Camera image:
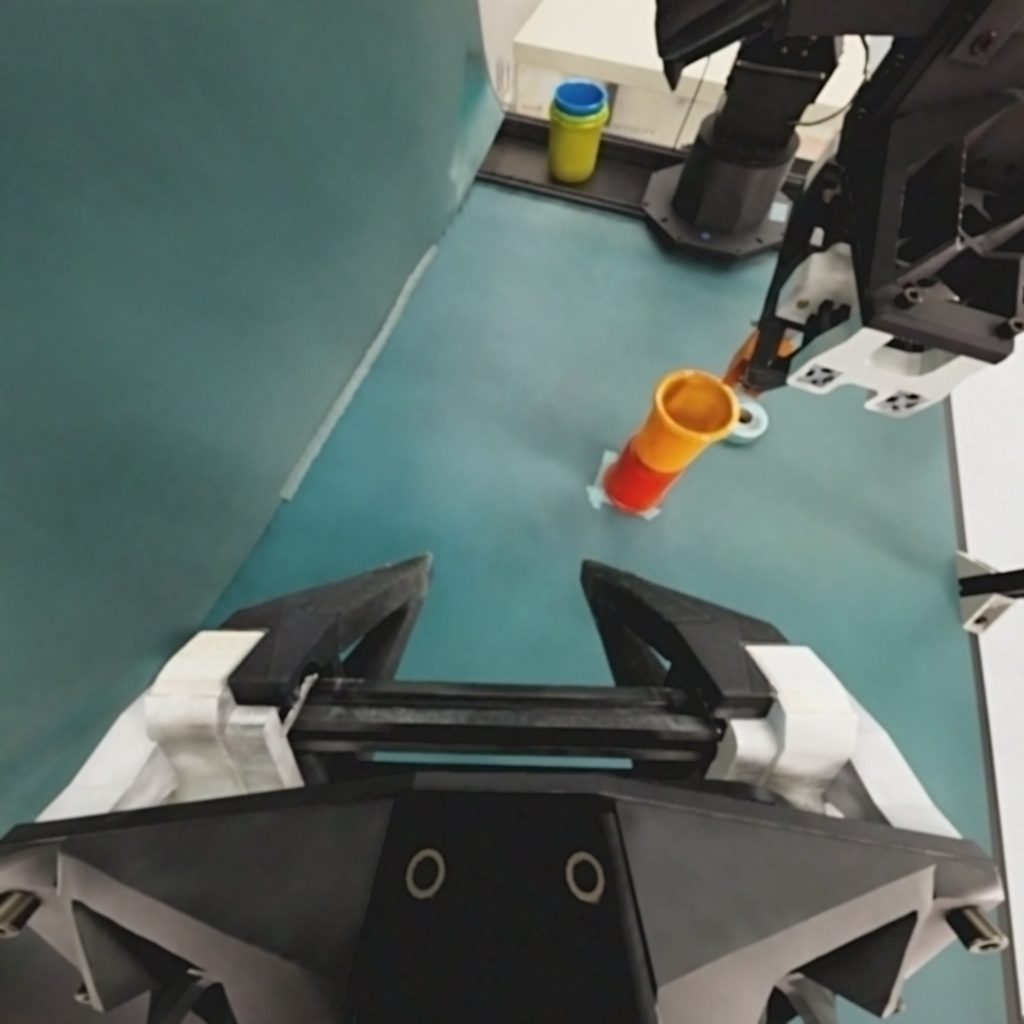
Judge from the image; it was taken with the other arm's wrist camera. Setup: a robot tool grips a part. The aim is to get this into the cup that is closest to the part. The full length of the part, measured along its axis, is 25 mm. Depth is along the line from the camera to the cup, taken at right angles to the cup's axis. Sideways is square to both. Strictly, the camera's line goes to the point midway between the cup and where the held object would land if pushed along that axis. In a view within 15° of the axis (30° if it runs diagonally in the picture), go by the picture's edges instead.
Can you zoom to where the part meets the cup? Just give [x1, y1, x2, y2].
[630, 310, 870, 550]
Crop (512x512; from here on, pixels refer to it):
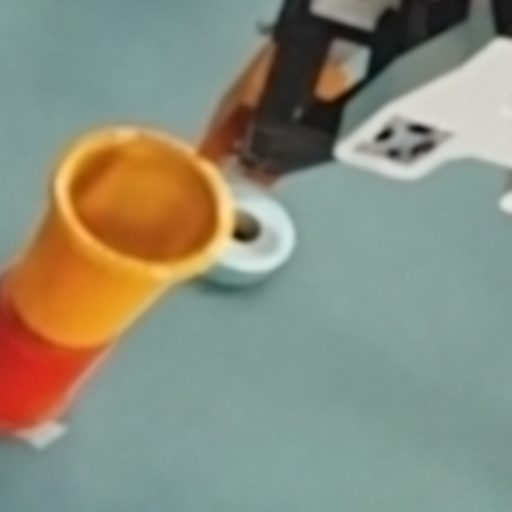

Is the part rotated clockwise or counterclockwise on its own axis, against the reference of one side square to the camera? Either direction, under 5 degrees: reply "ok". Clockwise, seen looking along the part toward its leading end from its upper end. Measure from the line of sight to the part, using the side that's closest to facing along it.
counterclockwise

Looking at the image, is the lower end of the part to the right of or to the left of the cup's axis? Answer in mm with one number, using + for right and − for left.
14.0

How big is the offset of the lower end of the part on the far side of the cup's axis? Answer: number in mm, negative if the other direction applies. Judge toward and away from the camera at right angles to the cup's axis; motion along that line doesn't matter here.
17.0

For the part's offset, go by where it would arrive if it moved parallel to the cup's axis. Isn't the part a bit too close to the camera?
No

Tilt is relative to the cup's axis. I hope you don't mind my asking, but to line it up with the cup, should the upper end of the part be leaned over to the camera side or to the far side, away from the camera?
Far side

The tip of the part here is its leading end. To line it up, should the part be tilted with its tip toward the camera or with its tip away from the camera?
Tilt it 4° with its tip toward the camera.
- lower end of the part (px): (244, 144)
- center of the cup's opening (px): (142, 197)
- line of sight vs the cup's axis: 45 degrees
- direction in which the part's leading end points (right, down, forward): [0.01, 0.29, 0.96]
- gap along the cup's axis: 21.4 mm
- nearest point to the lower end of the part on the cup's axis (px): (176, 152)
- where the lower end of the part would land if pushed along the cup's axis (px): (205, 189)
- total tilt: 5 degrees
